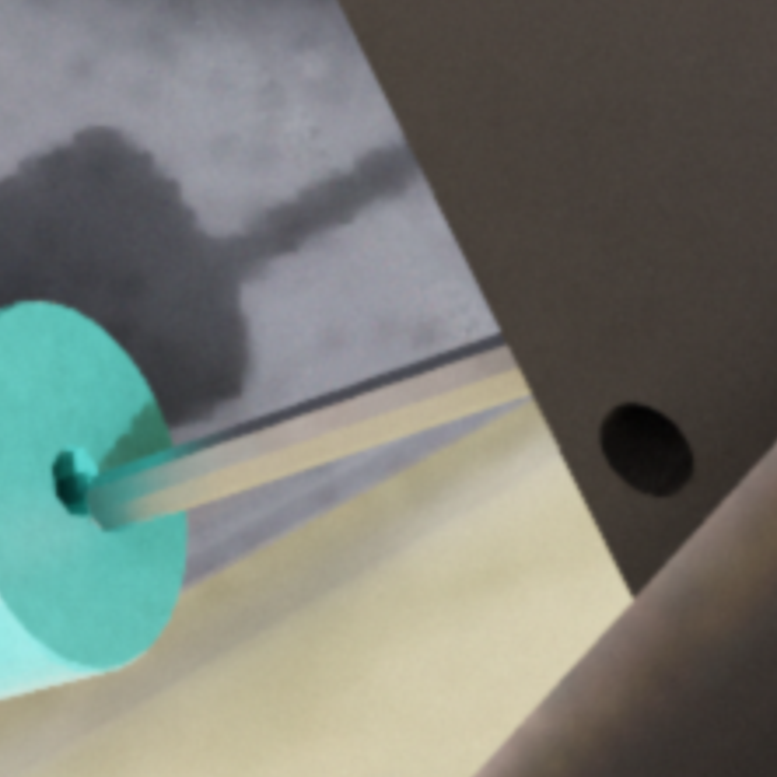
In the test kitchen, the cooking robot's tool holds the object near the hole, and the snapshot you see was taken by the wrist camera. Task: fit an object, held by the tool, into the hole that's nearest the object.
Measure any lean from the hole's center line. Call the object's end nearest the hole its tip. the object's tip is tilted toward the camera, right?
yes

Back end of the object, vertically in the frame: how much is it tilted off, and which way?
2°, up

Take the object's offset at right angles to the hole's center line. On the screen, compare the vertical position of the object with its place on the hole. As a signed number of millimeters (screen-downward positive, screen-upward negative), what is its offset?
+2.5 mm

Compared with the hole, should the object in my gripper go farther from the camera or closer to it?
It should go closer to the camera.

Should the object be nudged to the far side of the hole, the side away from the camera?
No

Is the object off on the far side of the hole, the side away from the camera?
Yes
